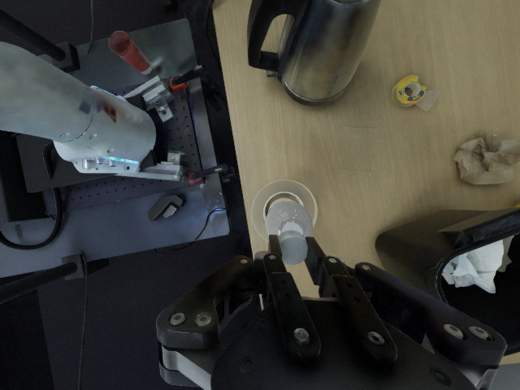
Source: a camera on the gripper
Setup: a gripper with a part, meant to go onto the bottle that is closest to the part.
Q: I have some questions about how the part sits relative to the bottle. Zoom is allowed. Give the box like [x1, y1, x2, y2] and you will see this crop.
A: [250, 190, 350, 290]
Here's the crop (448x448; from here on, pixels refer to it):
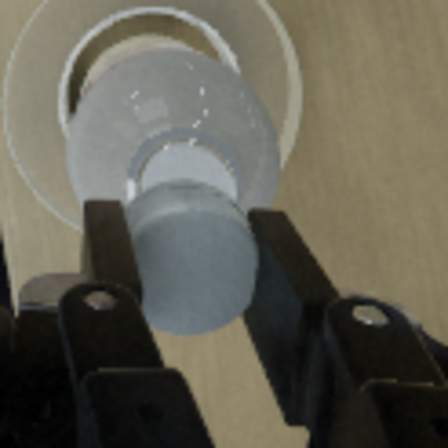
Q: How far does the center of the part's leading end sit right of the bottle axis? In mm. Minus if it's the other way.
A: -4.8
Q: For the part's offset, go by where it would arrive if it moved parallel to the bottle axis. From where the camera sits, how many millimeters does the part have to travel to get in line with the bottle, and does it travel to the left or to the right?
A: 4.8 mm, to the right
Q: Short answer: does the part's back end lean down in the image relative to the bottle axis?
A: yes
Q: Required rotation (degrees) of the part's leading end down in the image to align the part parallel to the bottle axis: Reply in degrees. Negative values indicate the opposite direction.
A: 12
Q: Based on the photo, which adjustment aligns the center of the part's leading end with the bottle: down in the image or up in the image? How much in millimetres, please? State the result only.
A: up, 2.0 mm
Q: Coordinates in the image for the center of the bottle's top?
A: (188, 195)
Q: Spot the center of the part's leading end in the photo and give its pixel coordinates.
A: (180, 244)
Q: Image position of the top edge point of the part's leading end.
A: (183, 178)
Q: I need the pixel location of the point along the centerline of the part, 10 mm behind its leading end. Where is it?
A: (188, 270)
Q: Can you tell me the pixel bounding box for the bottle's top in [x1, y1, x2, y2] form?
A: [142, 149, 234, 241]
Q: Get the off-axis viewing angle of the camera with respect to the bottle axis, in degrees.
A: 14 degrees
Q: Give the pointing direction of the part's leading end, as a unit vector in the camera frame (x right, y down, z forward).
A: [0.01, -0.22, 0.97]
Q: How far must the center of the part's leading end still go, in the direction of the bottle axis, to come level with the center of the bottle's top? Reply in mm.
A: Can't tell exactly from nearly end-on: roughly 25 to 47 mm. A side view would settle it.
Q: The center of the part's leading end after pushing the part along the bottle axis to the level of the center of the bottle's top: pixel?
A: (168, 203)
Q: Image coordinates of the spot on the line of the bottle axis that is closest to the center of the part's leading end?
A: (205, 235)
